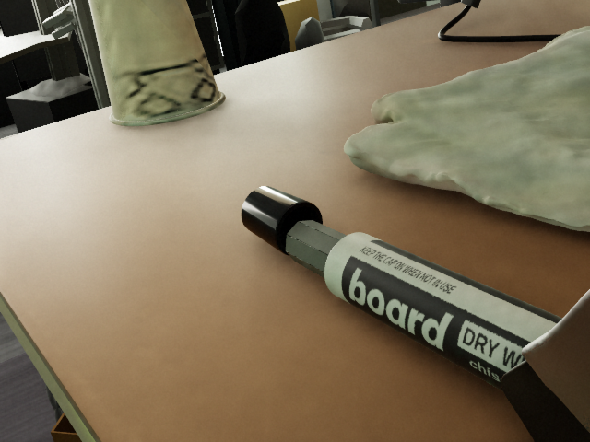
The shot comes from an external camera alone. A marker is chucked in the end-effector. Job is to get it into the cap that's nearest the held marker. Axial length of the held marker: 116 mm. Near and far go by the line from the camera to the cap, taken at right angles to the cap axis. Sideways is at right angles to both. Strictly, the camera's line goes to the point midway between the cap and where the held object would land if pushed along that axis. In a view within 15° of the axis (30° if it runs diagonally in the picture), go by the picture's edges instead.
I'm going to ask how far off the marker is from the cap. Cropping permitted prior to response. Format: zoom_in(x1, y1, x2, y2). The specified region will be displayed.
zoom_in(250, 170, 400, 320)
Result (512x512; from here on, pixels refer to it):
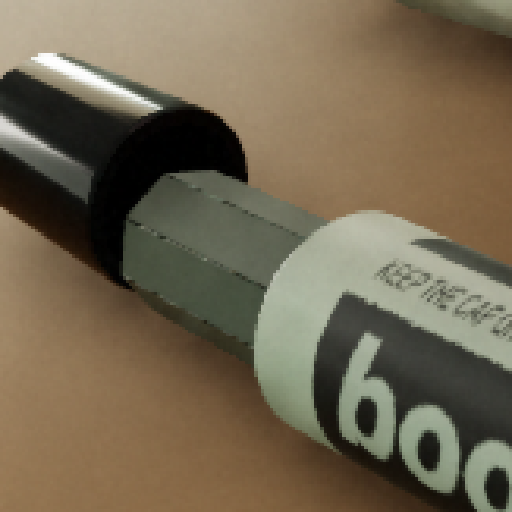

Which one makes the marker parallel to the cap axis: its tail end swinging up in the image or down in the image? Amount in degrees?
Down, 1°

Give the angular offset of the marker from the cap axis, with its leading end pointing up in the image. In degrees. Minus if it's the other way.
-1

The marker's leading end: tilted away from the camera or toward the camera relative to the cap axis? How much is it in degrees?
Away, 1°
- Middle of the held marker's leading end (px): (184, 240)
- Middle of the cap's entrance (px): (171, 201)
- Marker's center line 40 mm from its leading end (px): (465, 379)
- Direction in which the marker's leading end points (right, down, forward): [-0.51, -0.23, 0.83]
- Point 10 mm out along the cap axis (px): (231, 233)
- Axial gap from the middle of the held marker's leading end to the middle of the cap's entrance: 0.0033 m
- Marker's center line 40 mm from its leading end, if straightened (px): (467, 393)
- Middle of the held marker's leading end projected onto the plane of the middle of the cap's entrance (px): (165, 230)
